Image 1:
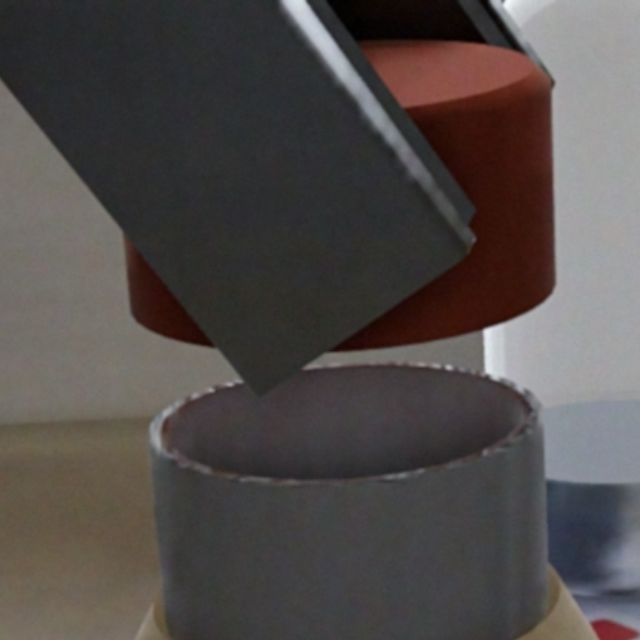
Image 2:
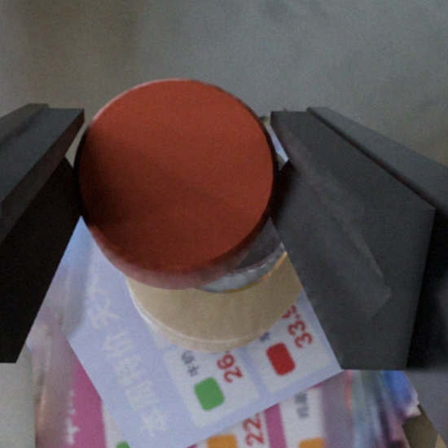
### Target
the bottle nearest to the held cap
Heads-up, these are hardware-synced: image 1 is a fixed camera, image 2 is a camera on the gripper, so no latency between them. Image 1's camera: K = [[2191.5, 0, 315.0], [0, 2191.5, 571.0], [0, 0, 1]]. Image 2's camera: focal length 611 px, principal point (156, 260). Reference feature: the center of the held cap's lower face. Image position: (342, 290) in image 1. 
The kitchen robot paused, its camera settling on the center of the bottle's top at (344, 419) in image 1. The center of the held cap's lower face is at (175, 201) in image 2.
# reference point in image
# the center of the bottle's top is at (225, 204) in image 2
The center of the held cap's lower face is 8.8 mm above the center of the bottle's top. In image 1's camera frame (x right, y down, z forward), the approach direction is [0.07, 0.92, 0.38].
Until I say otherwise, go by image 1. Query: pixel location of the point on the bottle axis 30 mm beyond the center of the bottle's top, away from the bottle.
(321, 84)
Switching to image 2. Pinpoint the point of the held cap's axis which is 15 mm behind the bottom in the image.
(175, 179)
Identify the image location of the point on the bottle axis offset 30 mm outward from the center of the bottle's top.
(237, 159)
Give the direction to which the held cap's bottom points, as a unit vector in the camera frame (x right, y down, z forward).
[0.03, 0.20, 0.98]
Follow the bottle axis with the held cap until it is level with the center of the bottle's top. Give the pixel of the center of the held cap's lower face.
(175, 211)
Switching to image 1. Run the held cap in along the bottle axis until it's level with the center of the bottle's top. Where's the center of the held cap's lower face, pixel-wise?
(348, 379)
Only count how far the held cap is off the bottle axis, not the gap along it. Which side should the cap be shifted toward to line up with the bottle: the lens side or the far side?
the lens side
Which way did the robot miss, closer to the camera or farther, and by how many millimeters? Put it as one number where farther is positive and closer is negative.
+11.9 mm
